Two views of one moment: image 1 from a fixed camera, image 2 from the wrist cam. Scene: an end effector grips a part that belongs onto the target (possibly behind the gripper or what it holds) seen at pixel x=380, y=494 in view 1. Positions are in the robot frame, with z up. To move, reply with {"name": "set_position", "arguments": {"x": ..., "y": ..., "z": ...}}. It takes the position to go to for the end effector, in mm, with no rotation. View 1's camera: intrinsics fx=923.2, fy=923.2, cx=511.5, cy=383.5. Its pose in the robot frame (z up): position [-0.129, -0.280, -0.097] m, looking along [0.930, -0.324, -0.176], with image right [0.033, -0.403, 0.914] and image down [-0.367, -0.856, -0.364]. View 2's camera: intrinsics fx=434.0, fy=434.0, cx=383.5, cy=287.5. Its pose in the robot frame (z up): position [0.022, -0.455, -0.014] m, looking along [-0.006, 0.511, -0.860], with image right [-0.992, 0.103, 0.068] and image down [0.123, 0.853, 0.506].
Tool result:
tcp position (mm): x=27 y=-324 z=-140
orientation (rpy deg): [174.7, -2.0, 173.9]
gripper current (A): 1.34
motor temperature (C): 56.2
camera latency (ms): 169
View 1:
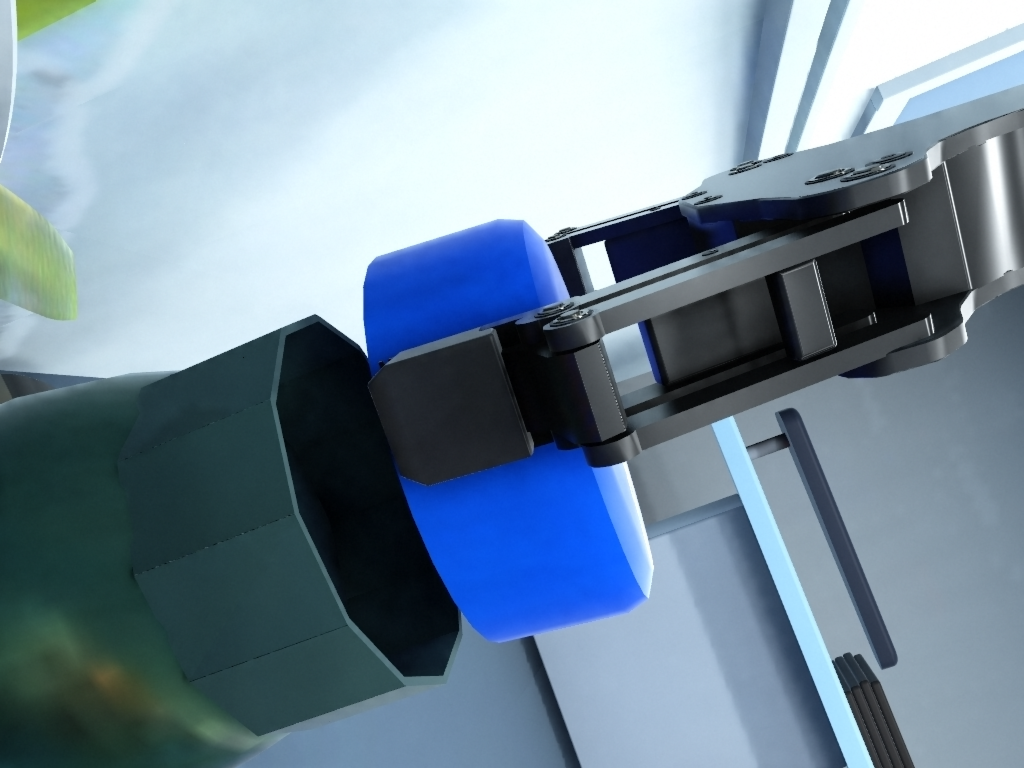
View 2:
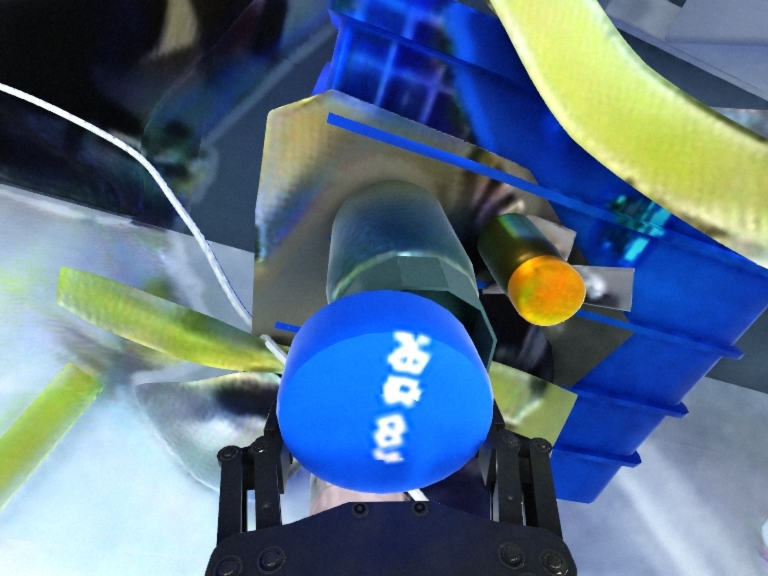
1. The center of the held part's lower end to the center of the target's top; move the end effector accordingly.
{"name": "set_position", "arguments": {"x": 12, "y": -322, "z": -150}}
